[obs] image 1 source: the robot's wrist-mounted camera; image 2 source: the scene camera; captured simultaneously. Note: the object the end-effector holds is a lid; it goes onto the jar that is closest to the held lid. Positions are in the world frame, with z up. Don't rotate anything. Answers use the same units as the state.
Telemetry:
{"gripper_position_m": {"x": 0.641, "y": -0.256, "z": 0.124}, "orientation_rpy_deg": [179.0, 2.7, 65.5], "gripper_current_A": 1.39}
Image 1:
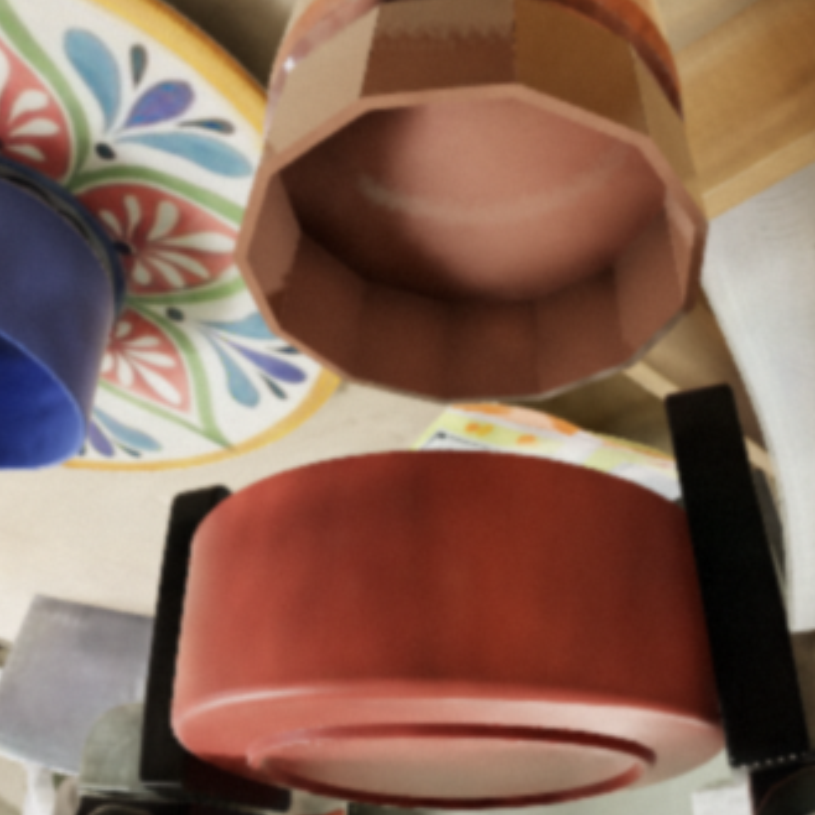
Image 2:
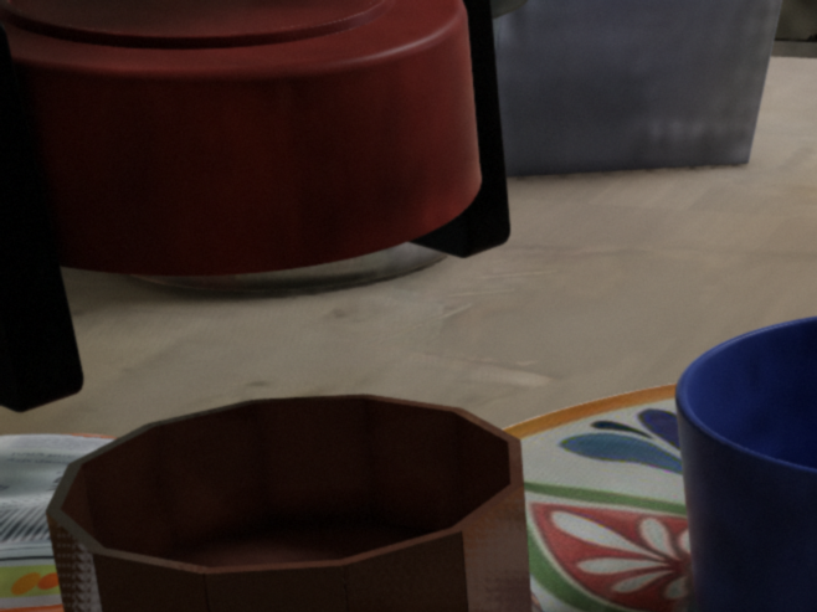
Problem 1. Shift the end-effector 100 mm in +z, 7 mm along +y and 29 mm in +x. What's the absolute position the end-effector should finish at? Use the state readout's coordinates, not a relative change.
{"x": 0.670, "y": -0.249, "z": 0.224}
